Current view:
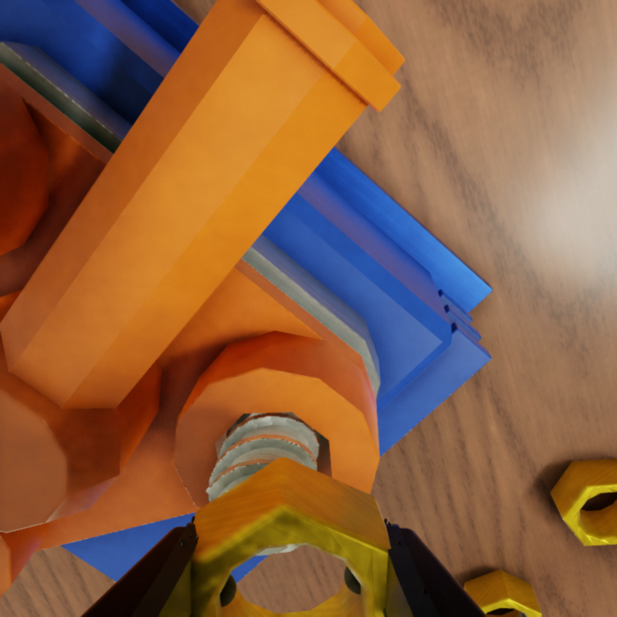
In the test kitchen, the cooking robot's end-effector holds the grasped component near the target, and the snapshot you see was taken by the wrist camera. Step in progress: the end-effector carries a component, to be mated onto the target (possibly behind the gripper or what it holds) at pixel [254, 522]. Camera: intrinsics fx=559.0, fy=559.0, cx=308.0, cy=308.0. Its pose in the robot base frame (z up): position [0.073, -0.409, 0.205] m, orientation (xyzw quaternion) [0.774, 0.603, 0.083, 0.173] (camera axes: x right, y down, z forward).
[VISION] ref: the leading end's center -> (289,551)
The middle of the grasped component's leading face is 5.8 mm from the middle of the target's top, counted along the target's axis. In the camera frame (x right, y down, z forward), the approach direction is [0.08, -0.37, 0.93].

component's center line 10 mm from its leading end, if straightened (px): (281,602)
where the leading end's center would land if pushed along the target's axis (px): (293,525)

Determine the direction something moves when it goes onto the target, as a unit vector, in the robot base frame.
[0.00, 0.00, -1.00]

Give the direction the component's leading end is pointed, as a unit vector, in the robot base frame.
[0.17, -0.18, -0.97]

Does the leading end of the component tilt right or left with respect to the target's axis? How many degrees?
5° left

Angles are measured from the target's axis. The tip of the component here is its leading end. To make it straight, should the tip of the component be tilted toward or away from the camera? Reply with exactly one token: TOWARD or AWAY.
TOWARD

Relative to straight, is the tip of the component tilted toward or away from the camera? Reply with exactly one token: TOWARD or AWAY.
AWAY

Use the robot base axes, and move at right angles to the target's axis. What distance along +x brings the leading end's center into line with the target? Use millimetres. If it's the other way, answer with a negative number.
-2.0
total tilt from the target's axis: 14°
